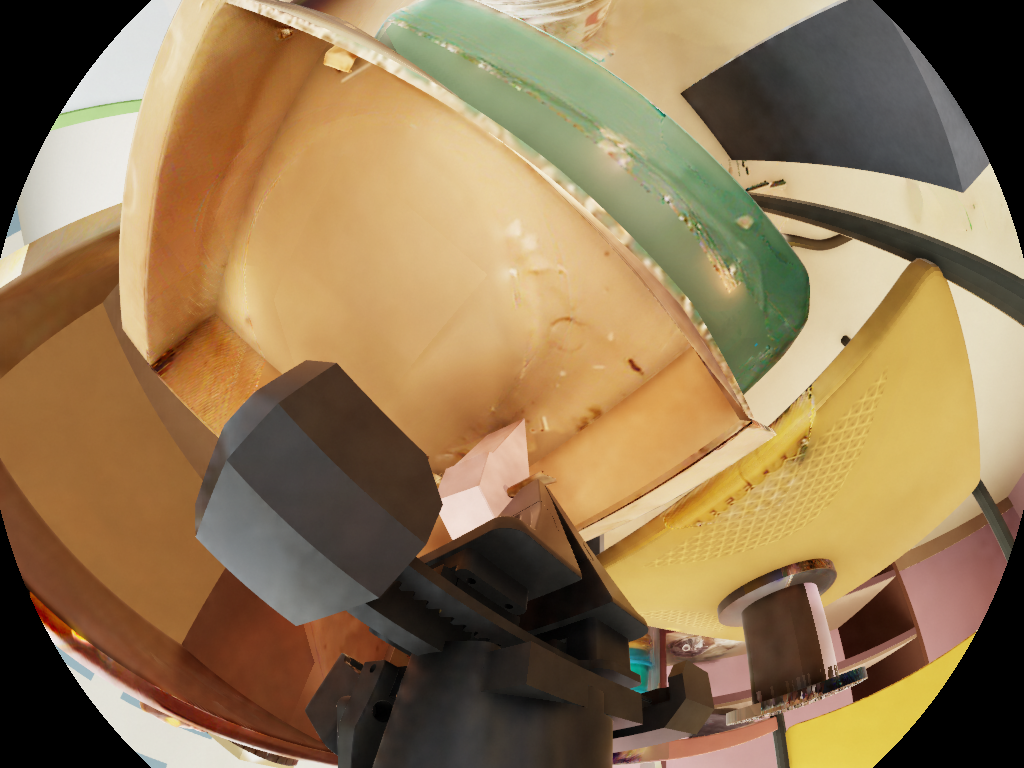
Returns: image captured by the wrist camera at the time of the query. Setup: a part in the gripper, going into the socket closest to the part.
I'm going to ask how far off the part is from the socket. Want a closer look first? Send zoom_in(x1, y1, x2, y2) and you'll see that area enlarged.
zoom_in(470, 440, 570, 540)
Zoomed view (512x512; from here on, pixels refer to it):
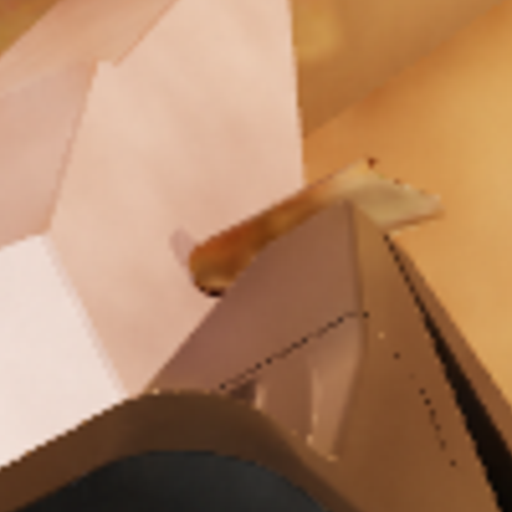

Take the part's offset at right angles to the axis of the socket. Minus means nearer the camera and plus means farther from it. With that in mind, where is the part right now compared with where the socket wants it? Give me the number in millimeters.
-2.7 mm

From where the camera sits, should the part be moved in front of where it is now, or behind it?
behind

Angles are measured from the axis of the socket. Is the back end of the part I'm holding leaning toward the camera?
No.

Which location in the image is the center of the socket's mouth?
[198, 267]

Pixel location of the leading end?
[193, 268]

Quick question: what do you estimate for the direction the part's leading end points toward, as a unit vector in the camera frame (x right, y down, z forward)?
[-0.89, 0.39, 0.24]

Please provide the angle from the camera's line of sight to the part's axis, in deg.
69.3

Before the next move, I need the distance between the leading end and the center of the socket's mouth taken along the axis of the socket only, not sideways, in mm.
1.1

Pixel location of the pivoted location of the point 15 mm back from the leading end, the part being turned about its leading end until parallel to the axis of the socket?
[329, 221]

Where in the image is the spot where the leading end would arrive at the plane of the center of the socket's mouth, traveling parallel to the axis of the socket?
[183, 272]

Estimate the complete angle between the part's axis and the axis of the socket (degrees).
12.3

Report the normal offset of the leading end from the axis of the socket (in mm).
2.7
